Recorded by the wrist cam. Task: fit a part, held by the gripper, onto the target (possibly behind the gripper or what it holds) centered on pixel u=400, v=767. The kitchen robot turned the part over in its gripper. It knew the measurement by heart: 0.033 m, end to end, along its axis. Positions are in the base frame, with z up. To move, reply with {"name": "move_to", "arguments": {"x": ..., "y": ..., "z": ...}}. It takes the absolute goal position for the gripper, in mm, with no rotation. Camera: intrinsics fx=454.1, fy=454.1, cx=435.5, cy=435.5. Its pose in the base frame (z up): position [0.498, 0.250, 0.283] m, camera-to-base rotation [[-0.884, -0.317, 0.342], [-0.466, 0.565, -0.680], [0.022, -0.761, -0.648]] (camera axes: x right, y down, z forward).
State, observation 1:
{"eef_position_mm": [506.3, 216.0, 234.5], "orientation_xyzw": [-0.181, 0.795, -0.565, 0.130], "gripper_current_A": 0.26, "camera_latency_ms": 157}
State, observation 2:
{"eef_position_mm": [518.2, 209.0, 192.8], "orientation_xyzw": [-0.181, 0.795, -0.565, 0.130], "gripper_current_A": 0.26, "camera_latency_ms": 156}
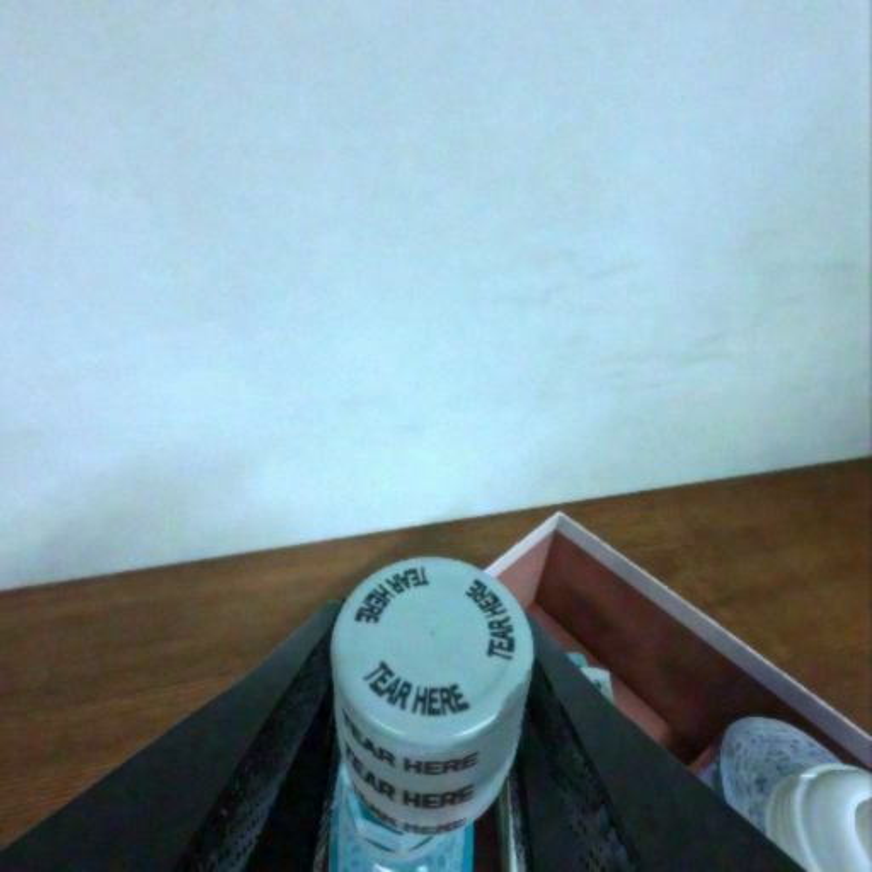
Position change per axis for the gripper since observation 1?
[11.9, -7.0, -41.7]
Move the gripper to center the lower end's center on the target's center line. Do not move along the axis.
{"name": "move_to", "arguments": {"x": 523.6, "y": 211.6, "z": 192.8}}
